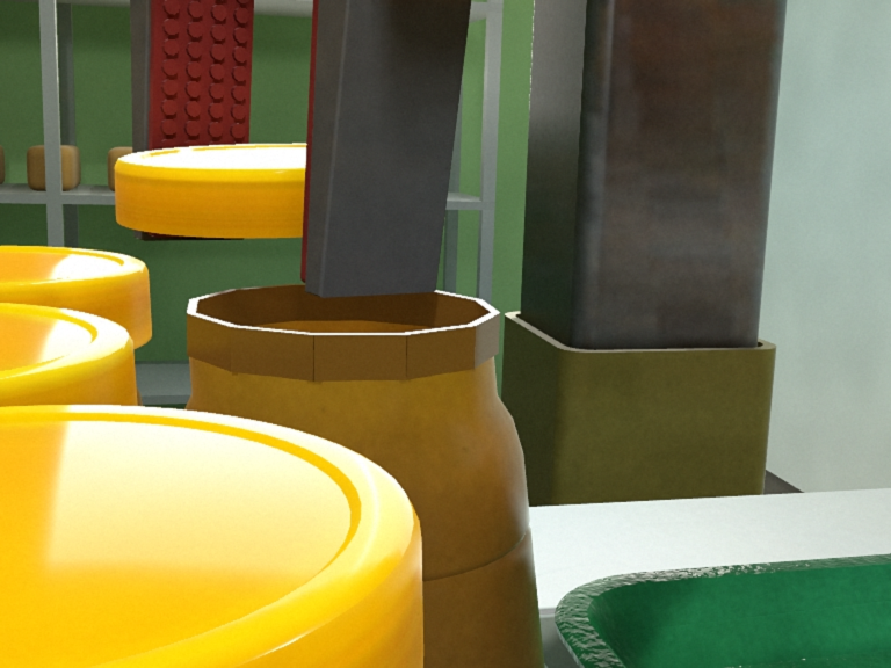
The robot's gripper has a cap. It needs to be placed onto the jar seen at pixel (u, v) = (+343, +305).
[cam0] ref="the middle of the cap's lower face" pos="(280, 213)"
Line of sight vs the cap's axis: 82 degrees
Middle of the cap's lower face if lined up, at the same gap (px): (344, 227)

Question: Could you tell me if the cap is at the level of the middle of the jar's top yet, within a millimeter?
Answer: No

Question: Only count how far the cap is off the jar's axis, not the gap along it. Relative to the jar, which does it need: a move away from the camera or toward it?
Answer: toward
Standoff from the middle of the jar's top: 13.2 mm
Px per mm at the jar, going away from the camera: 1.0
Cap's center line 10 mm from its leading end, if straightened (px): (280, 159)

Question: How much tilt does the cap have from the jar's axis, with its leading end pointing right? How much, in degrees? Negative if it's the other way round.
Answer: 2

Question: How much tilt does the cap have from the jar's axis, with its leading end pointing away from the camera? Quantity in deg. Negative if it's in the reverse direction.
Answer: 3
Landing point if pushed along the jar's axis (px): (279, 283)
